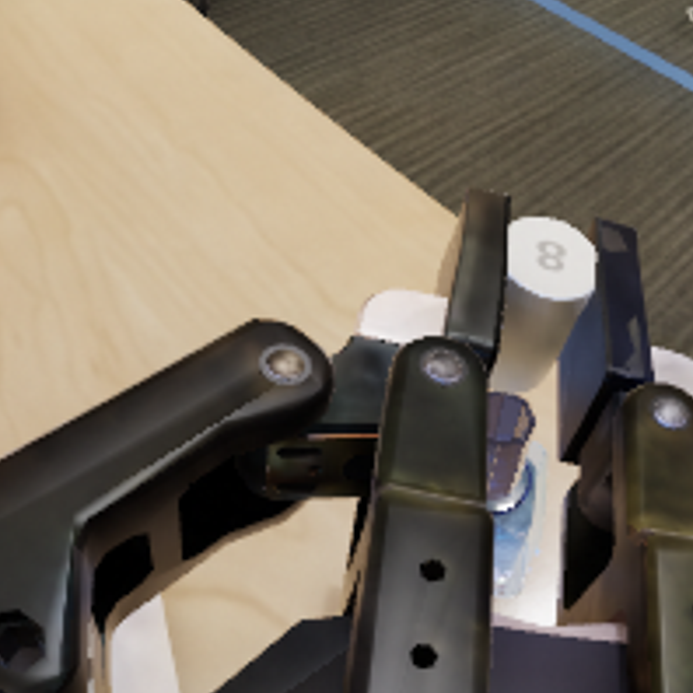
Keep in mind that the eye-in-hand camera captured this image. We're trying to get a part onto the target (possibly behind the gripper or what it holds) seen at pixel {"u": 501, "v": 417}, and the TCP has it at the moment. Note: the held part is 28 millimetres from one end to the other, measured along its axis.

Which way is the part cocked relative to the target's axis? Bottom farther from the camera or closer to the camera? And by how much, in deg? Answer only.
farther, 1 degree
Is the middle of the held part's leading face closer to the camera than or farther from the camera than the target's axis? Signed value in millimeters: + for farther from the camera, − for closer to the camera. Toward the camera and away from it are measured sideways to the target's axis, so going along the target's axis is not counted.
3.6
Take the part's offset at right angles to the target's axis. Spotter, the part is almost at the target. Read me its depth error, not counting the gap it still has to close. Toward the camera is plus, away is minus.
-3.6 mm
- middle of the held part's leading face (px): (504, 352)
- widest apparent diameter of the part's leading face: 100 px
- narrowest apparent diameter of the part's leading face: 78 px
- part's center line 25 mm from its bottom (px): (546, 265)
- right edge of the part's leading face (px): (551, 366)
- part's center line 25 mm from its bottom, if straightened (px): (524, 258)
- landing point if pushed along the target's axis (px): (493, 400)
